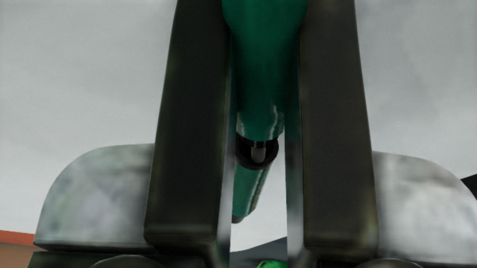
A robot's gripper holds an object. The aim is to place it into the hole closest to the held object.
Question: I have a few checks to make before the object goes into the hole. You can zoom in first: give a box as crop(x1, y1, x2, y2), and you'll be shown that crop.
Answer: crop(200, 60, 350, 210)
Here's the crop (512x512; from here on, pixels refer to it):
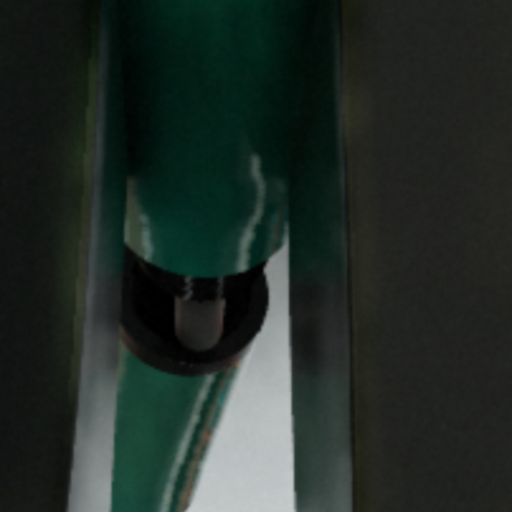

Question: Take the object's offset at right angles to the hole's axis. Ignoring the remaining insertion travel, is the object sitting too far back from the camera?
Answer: No.

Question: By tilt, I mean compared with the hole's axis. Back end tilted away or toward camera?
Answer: toward

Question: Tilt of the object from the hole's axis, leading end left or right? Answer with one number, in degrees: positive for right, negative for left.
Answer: 5

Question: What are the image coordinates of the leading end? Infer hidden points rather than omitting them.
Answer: [198, 328]

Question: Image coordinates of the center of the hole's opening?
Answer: [189, 289]

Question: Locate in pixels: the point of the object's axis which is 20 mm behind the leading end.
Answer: [204, 204]

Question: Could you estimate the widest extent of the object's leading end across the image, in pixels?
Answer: 47

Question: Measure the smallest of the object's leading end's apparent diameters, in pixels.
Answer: 44

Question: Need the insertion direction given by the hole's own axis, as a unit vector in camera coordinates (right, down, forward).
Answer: [-0.10, 0.47, 0.88]

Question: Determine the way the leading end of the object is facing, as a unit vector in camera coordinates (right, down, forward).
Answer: [0.03, 0.39, 0.92]

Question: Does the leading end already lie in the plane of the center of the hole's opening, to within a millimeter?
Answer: yes

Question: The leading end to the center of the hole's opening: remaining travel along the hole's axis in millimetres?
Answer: 0.8 mm

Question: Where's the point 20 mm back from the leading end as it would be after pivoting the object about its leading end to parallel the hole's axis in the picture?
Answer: [247, 178]

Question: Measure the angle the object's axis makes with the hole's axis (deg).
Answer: 9
